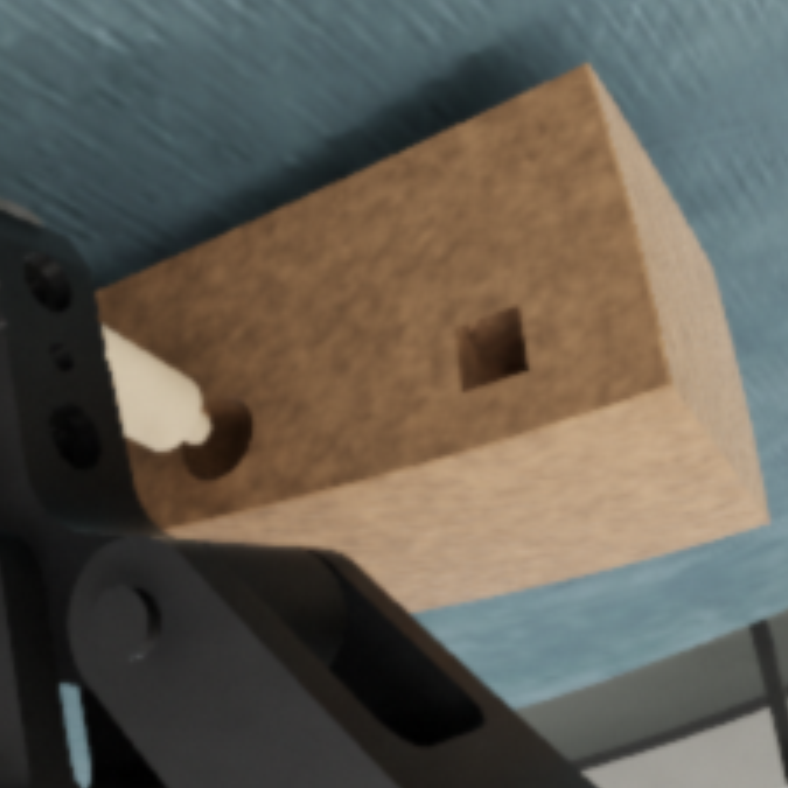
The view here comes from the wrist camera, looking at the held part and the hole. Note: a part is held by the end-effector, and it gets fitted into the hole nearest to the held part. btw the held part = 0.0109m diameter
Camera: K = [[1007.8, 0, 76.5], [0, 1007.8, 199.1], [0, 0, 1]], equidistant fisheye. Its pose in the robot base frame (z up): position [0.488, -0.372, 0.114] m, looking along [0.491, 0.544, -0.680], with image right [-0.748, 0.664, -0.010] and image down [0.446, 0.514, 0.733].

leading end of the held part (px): (201, 431)
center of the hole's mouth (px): (217, 438)
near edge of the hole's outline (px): (245, 453)
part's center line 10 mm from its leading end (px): (154, 405)
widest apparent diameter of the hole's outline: 90 px
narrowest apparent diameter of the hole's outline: 63 px
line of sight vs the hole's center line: 45°
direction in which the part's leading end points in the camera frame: [0.70, 0.50, 0.51]
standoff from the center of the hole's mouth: 1.8 mm
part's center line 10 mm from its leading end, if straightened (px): (154, 405)
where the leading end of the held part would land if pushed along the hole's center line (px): (209, 435)

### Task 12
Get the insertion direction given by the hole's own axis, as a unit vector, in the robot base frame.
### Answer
[-0.06, 1.00, 0.00]

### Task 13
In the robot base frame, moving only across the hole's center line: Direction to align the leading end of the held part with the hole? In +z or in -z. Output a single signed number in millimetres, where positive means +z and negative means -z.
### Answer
1.0

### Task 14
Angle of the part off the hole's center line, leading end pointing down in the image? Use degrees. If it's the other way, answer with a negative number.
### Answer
1

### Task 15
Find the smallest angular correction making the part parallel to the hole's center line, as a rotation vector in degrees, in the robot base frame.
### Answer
[0, 0, 1]

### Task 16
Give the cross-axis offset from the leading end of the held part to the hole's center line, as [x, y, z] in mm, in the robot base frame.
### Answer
[-1.3, -0.1, 1.0]

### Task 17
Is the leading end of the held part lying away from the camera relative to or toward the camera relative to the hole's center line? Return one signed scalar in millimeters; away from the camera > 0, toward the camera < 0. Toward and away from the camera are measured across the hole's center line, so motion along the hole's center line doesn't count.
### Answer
1.7
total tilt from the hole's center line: 1°
